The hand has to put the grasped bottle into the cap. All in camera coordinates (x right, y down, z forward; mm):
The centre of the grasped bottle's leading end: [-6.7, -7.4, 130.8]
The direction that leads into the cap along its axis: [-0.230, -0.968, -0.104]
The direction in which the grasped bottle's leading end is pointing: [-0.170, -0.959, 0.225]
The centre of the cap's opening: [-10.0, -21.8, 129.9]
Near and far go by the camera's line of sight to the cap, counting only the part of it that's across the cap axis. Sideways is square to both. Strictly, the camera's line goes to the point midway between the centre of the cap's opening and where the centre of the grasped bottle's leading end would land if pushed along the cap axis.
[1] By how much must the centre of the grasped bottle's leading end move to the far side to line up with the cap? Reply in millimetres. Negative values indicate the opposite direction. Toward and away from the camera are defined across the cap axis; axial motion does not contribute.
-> 0.6
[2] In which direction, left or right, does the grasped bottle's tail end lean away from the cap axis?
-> left
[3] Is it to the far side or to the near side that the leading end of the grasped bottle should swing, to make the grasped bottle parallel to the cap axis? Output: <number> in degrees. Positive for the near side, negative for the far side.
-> 19
